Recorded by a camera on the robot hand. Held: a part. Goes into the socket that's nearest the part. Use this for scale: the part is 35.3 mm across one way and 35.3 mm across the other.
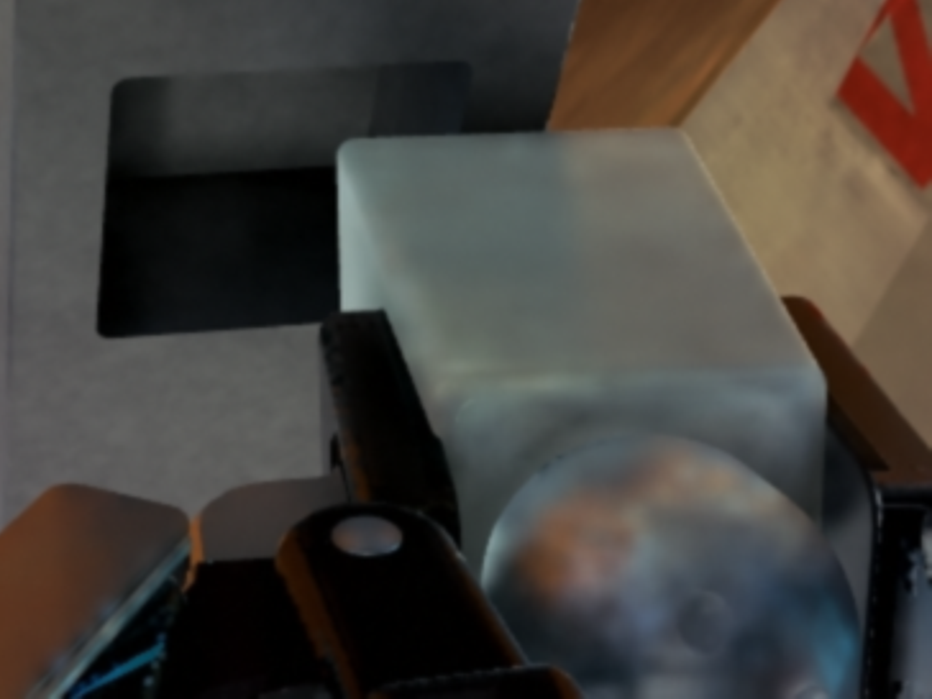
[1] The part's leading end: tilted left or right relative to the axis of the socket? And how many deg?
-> Right, 1°
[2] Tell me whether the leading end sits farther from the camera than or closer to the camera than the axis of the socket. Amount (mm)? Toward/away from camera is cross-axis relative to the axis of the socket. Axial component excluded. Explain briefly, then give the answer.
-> Leading end at (510, 293), socket at (276, 206)
Gap along the axis ≈ 12.0 mm
Pushed straight in, it lands at (476, 214)
Its miss has a component of 75.3 px farther from the camera
Scale that way ≈ 6.49 px/mm
Offset = 75.3 / 6.49 = 11.6 mm
=> Farther, 11.6 mm
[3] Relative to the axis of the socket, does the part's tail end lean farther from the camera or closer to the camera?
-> Closer
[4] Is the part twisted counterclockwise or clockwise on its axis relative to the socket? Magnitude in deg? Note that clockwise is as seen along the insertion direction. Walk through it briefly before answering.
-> Across its leading end, its midline runs from (339, 299) to (682, 287)
Matched to the socket, that would run from (339, 286) to (681, 300)
So it's rolled about 5° counterclockwise
=> Counterclockwise, 5°
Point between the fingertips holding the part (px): (559, 401)
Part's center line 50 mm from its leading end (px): (612, 516)
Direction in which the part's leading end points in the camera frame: [0.05, -0.24, 0.97]
